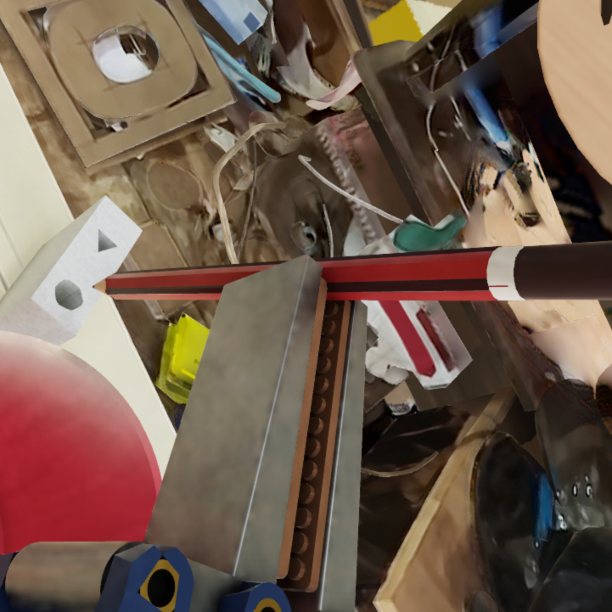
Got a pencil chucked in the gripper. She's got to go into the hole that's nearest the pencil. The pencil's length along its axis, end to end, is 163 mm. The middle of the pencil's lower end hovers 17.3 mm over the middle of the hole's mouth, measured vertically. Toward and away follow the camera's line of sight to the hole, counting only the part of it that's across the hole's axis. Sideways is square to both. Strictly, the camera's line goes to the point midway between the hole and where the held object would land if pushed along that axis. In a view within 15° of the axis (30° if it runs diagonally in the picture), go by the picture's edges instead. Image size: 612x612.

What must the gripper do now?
Swing the pencil's tail end 13.0 deg toward the top of the picture and 16.2 deg further from the camera, pivoting on its leading end. Move the pencil 2 mm toward the top of the picture and 4 mm further from the camera. Then slide it straight in.
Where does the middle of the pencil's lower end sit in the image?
x=92, y=286
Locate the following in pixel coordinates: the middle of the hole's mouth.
x=68, y=295
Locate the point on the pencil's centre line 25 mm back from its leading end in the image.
x=132, y=285
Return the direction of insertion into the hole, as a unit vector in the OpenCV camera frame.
[-0.67, 0.31, 0.68]
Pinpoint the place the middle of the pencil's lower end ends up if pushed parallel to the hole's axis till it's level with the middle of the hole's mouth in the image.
x=64, y=304
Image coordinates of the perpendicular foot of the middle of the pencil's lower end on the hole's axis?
x=96, y=276
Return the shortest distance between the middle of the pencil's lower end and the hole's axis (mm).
4 mm
